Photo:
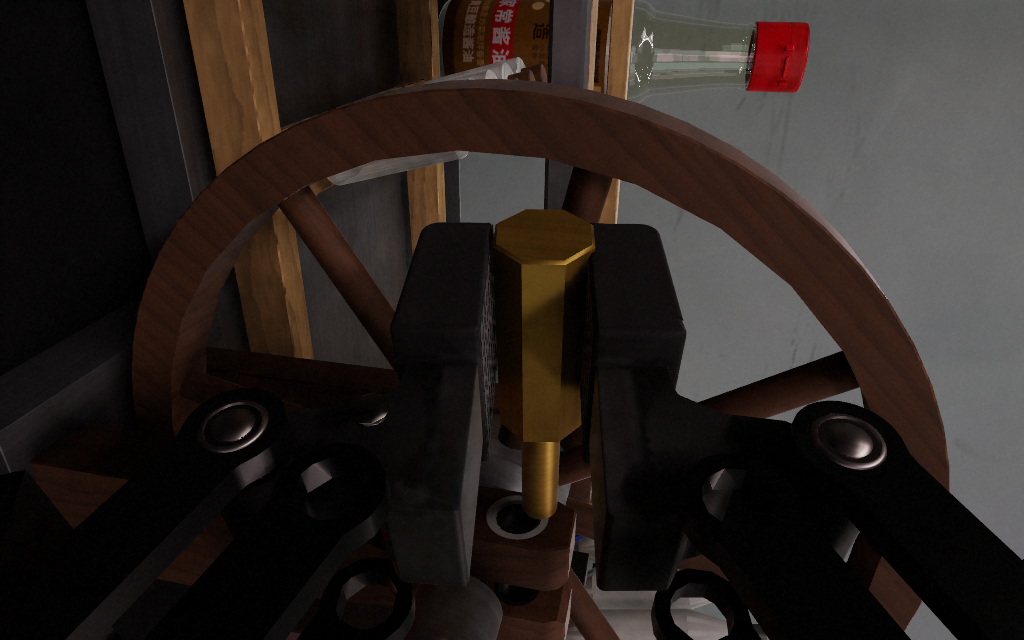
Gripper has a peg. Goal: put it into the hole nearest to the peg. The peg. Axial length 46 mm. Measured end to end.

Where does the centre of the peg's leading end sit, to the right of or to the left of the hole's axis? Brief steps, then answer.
Leading end at (539, 508), hole at (517, 517)
Gap along the axis ≈ 1.9 mm
Pushed straight in, it lands at (539, 518)
Its miss has a component of 22.1 px to the right
Scale that way ≈ 6.92 px/mm
Offset = 22.1 / 6.92 = 3.2 mm
So: right
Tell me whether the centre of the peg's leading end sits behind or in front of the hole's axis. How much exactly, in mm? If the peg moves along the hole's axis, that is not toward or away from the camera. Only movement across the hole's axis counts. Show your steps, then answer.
Leading end at (539, 508), hole at (517, 517)
Gap along the axis ≈ 1.9 mm
Pushed straight in, it lands at (539, 518)
Its miss has a component of 1.4 px toward the viewer
Scale that way ≈ 4.88 px/mm
Offset = 1.4 / 4.88 = 0.3 mm
So: 0.3 mm in front
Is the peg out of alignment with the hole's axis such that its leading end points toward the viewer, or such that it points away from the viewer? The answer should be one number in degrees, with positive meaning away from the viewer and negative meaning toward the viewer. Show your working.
If it were straight, the peg would be seen about 48° from end-on
It's seen about 35° from end-on
Its back end leans 48 - 35 = 13° toward the viewer, so its leading end points away from the viewer
So: 13
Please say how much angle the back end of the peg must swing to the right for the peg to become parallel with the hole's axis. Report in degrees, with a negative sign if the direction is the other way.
0
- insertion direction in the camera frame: [0.02, 0.90, 0.44]
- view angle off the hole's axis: 48°
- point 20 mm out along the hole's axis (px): (514, 400)
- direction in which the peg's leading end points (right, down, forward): [0.02, 0.77, 0.64]
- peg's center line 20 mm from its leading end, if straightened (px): (539, 388)
